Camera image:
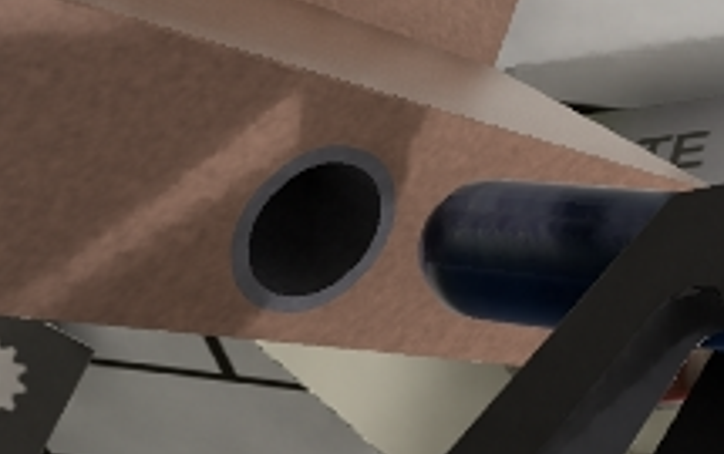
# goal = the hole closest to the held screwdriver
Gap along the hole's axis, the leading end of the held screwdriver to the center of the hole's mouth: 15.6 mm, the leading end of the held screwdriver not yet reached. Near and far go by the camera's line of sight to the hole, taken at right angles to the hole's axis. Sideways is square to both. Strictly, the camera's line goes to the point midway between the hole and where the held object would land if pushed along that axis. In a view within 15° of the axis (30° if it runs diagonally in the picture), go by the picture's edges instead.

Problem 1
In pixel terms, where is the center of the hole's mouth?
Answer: (317, 229)
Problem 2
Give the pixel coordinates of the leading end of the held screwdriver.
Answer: (449, 245)
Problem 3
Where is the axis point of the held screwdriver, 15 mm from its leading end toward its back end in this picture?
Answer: (558, 256)
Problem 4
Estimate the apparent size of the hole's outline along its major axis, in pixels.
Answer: 155
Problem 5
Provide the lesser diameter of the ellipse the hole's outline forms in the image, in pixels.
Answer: 108
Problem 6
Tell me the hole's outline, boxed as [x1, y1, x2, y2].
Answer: [249, 162, 380, 296]
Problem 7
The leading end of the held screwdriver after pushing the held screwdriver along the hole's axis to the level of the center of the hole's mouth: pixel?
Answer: (362, 187)
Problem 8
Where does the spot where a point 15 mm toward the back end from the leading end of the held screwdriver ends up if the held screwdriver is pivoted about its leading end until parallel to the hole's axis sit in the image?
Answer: (543, 307)
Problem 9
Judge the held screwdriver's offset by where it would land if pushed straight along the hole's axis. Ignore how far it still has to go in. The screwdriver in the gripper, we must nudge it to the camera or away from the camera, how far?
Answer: To the camera, 1 mm.
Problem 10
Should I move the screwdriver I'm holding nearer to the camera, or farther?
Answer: I should move it nearer.
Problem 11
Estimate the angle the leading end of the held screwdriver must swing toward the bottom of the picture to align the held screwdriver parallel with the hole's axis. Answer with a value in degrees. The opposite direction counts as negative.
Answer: -19
